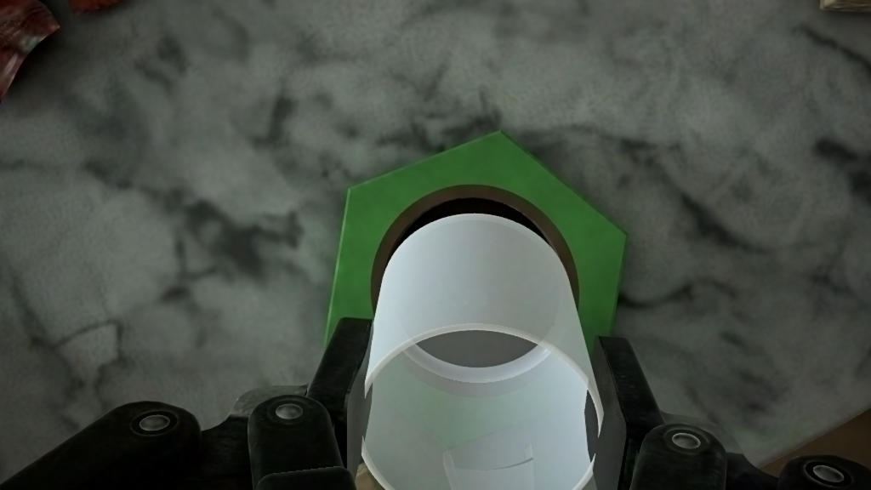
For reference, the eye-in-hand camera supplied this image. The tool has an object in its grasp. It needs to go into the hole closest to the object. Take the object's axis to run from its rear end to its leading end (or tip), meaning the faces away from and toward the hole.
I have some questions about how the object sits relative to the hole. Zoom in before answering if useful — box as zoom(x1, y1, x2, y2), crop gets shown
zoom(350, 100, 740, 490)
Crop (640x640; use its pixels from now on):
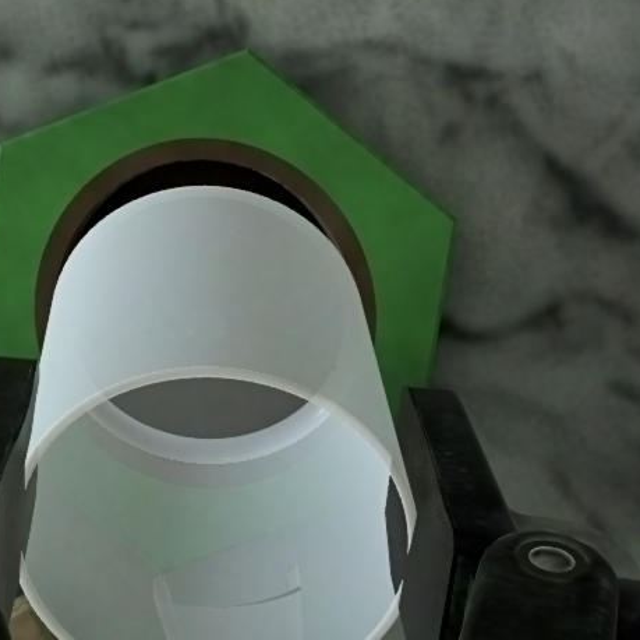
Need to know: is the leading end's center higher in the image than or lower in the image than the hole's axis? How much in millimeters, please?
0 mm
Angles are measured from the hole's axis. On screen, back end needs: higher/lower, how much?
Higher, 25°
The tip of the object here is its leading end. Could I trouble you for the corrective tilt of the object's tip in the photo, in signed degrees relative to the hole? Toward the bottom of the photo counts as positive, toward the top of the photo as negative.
+25°
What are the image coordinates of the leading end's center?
(206, 323)
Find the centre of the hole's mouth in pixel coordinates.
(204, 314)
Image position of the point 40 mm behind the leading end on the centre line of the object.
(207, 498)
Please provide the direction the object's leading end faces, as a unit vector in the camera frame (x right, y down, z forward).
[0.04, -0.46, 0.89]
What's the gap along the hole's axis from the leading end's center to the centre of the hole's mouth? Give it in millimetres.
Can't tell exactly when looking along the axis: roughly 0 to 18 mm. A look from the side would help.
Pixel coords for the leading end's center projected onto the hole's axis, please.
(204, 323)
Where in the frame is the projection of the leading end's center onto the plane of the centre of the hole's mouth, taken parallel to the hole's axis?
(206, 314)
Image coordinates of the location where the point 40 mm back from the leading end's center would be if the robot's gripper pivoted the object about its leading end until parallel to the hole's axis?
(206, 360)
